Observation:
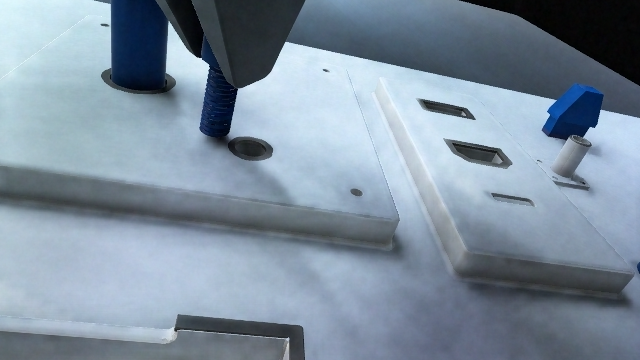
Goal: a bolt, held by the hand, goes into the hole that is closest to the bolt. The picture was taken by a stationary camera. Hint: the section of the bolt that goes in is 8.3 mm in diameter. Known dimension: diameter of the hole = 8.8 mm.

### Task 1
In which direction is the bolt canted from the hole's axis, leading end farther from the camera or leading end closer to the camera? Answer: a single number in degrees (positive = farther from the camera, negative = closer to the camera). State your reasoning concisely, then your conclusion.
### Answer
If it were straight, the bolt would be seen about 61° from end-on
It's seen about 58° from end-on
Its upper end leans 61 - 58 = 3° closer to the camera, so its leading end points farther from the camera
Answer: +3
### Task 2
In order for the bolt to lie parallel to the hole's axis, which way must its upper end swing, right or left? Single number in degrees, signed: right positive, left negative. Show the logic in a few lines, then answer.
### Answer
Leading end at [214, 129]
10 mm back along its center line: [220, 97]
If it were straight, that would be at [218, 96]
The difference has a component of 1.9 px right
At about 3.89 px/mm, that's 1.9 / 3.89 = 0.5 mm
Its upper end leans asin(0.5 / 10) = 3° that way, so its leading end points left
Answer: -3
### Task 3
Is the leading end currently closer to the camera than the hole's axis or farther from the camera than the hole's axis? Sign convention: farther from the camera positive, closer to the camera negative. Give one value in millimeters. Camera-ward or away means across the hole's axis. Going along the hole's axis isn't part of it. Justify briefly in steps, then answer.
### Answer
Leading end at [214, 129], hole at [250, 148]
Gap along the axis ≈ 2.2 mm
Pushed straight in, it lands at [213, 136]
Its miss has a component of 5.6 px farther from the camera
Scale that way ≈ 1.78 px/mm
Offset = 5.6 / 1.78 = 3.1 mm
Answer: +3.1
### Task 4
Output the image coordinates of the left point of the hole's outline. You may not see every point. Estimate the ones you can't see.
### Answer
[234, 145]
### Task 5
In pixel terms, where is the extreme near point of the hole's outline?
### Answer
[250, 156]
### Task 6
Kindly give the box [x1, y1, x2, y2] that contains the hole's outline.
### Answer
[234, 139, 266, 156]
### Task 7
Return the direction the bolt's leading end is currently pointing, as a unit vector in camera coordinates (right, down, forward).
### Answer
[-0.29, 0.77, 0.57]
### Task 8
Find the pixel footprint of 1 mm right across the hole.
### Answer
3.6
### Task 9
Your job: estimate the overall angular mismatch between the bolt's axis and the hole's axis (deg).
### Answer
4
